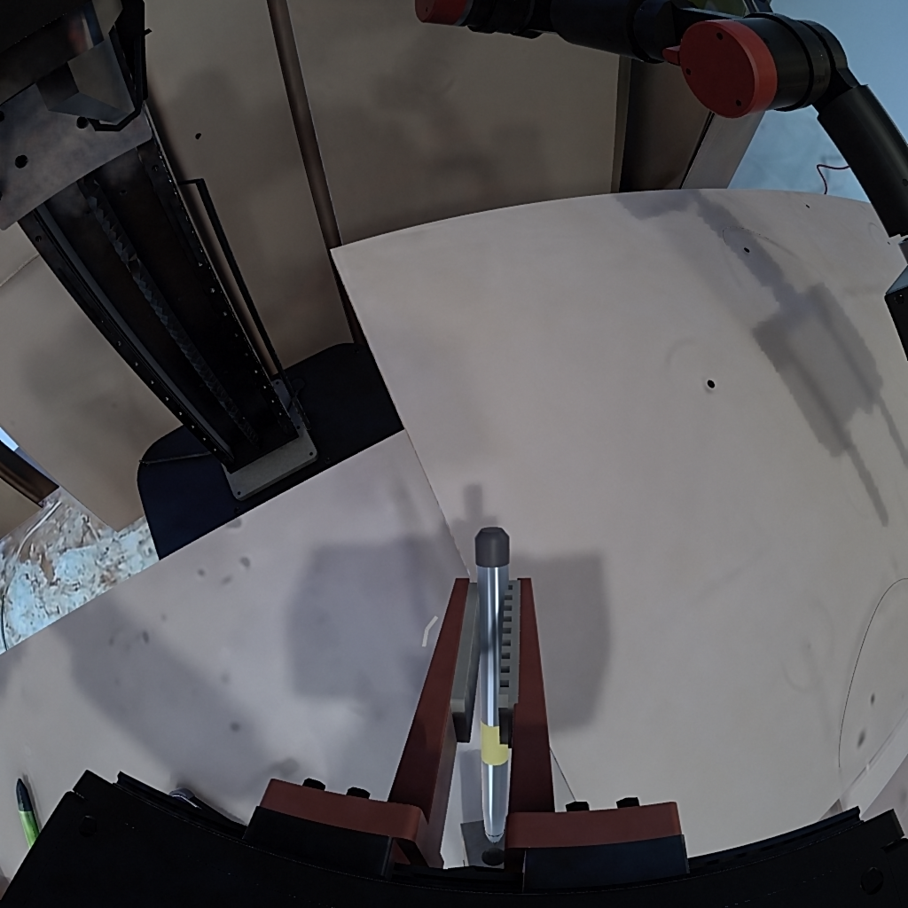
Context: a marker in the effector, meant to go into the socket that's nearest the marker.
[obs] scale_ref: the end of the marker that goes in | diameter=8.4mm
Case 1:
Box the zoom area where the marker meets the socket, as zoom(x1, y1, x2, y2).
zoom(450, 800, 550, 900)
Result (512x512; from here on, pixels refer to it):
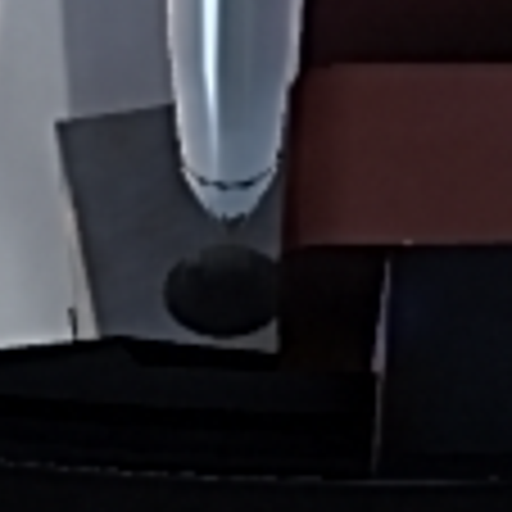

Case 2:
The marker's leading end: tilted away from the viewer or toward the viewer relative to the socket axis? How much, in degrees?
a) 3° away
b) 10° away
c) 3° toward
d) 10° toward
c

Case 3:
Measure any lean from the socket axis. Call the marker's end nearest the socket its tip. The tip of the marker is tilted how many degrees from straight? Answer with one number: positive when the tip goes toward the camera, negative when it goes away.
+3°
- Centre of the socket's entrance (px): (225, 291)
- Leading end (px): (229, 224)
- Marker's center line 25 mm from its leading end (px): (230, 32)
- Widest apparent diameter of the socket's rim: 127 px
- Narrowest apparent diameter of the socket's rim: 94 px
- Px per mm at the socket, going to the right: 12.9
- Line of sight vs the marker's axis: 36°
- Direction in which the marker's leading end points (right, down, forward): [0.04, 1.00, 0.08]
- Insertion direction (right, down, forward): [0.06, 0.99, 0.13]
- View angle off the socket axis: 31°
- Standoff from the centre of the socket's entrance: 11.0 mm
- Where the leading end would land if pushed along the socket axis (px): (230, 291)
